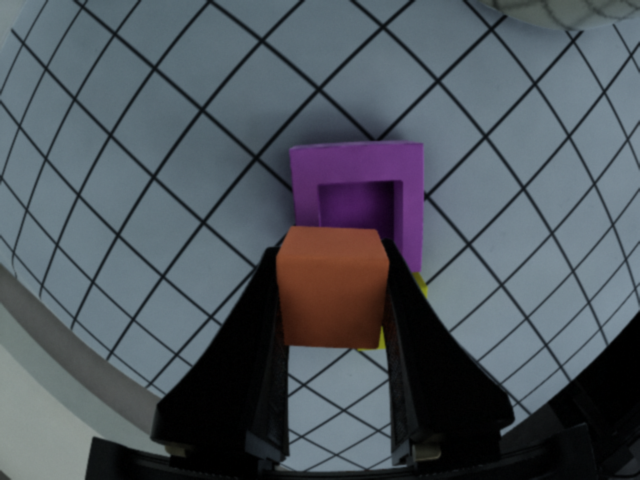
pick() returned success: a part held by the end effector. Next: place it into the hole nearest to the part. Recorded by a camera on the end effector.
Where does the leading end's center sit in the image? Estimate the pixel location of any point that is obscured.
[331, 266]

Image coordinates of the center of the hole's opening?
[361, 222]

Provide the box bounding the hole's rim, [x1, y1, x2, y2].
[316, 179, 402, 263]

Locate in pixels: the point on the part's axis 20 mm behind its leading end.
[331, 288]

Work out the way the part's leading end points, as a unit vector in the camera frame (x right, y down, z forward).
[0.05, -0.31, 0.95]

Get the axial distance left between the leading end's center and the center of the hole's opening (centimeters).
1.1

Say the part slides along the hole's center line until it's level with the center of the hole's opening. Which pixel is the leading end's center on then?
[331, 256]

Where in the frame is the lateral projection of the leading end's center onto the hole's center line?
[364, 230]

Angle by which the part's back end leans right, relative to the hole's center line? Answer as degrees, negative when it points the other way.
-1.3

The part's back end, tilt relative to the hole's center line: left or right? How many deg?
1.3 degrees left

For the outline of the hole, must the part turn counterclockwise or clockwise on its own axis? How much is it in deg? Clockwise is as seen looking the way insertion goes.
5.4 degrees counterclockwise

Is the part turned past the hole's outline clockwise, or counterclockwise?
clockwise

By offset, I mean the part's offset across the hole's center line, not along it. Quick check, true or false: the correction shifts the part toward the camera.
True

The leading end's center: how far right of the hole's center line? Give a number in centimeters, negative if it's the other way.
-1.5
